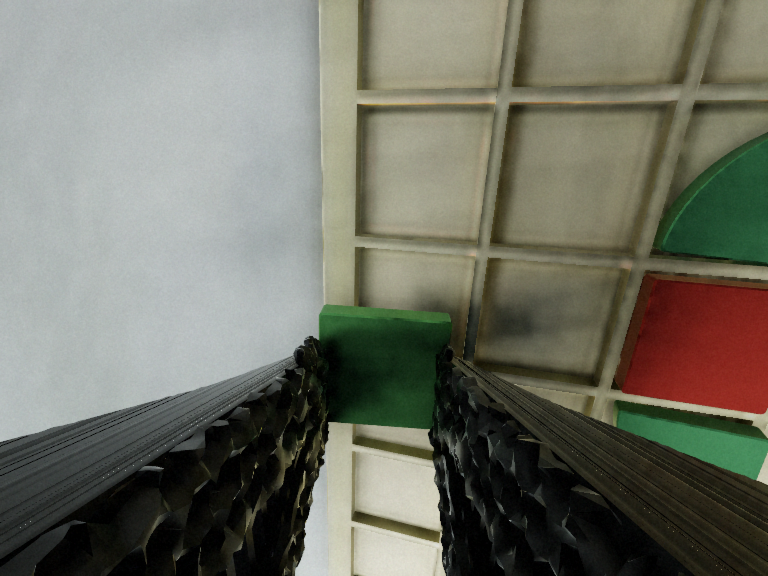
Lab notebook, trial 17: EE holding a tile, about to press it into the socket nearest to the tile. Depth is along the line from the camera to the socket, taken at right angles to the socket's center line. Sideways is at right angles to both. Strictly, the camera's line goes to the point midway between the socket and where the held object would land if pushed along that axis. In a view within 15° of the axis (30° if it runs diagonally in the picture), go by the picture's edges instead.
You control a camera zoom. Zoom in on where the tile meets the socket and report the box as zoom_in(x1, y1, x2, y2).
zoom_in(260, 150, 550, 440)
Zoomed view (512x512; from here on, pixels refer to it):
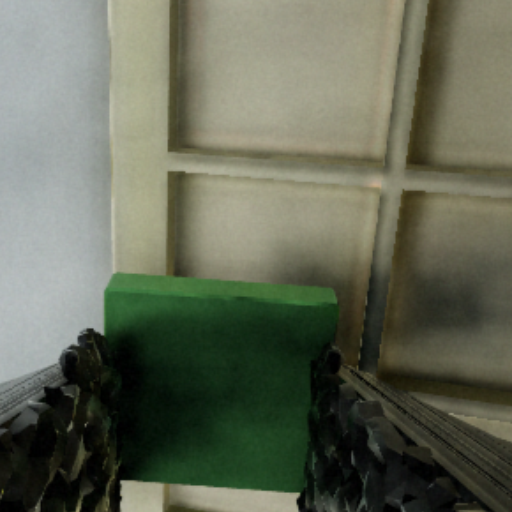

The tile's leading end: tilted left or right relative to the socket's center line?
left

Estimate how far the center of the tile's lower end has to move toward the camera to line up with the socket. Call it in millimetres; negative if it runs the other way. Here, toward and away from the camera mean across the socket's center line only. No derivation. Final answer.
9.5

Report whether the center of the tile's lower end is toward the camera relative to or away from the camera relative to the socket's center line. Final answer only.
away

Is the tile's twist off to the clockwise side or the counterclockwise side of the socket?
clockwise

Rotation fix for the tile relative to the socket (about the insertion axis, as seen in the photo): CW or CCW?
CCW

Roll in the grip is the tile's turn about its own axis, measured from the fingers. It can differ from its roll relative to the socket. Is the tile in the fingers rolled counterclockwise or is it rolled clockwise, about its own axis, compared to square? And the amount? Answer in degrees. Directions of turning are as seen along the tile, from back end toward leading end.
clockwise, 2°
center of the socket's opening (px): (263, 278)
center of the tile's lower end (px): (216, 376)
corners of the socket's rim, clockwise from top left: (165, 168), (382, 187), (357, 385), (164, 355)
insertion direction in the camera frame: [0.24, -0.31, 0.92]
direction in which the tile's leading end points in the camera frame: [0.03, -0.34, 0.94]
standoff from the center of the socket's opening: 11.3 mm
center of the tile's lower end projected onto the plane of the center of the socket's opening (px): (235, 335)
